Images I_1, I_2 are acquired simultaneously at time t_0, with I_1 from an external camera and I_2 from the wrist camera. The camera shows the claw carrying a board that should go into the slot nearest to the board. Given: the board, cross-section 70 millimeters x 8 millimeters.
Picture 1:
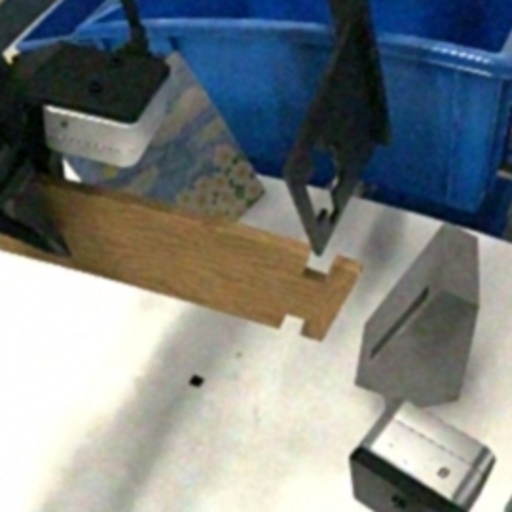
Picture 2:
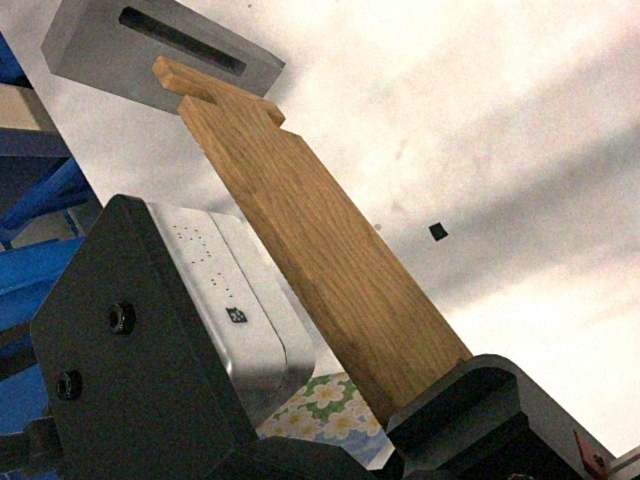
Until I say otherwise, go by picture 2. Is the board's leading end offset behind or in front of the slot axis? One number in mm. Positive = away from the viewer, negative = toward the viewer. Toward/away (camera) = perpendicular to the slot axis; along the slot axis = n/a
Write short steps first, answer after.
Picture 2: leading end at (218, 87), slot at (189, 45)
Picture 1: leading end at (341, 306), slot at (397, 325)
Let g be the gap along the axis, d the offset away from picture 2's camera, and s the offset to the right in picture 2
s ≈ 0.8 mm
In picture 2 it looks 21.0 mm out along the axis: 0.6 g + 0.8 d = 21.0
In picture 1 it looks 31.8 mm out along the axis: 0.95 g + 0.3 d - 0.06 s = 31.8
Solving: g = 33.1 mm, d = 1.5 mm
Answer: 1.5
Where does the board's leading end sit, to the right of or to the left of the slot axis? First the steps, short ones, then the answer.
Leading end at (218, 87), slot at (189, 45)
Gap along the axis ≈ 32.9 mm
Pushed straight in, it lands at (192, 47)
Its miss has a component of 1.6 px to the right
Scale that way ≈ 2.07 px/mm
Offset = 1.6 / 2.07 = 0.8 mm
Answer: right
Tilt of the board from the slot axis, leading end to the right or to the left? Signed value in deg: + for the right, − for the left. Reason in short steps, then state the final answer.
Leading end at (218, 87)
50 mm back along its center line: (272, 161)
If it were straight, that would be at (267, 160)
The difference has a component of 4.1 px to the right
At about 2.45 px/mm, that's 4.1 / 2.45 = 1.7 mm
Its rear end leans asin(1.7 / 50) = 2° that way, so its leading end points to the left
Answer: -2
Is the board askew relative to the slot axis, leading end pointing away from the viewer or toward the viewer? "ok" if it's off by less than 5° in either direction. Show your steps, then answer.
Leading end at (218, 87)
50 mm back along its center line: (272, 161)
If it were straight, that would be at (267, 160)
The difference has a component of 4.2 px away from the viewer
At about 1.56 px/mm, that's 4.2 / 1.56 = 2.7 mm
Its rear end leans asin(2.7 / 50) = 3° that way, so its leading end points toward the viewer
Answer: ok
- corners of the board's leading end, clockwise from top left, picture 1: (363, 261), (361, 273), (321, 343), (324, 332)
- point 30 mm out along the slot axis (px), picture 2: (213, 82)
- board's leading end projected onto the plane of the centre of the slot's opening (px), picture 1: (395, 327)
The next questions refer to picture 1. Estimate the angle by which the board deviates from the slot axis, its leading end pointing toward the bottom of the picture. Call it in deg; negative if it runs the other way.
-2
